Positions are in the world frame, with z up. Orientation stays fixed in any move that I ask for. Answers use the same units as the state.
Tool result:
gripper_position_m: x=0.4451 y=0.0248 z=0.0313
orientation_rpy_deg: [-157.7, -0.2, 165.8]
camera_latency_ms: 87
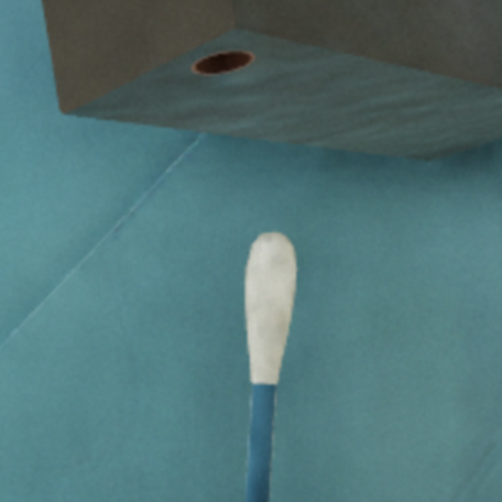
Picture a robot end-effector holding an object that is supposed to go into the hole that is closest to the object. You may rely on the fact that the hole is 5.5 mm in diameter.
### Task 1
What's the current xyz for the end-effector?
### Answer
x=0.4451 y=0.0248 z=0.0313
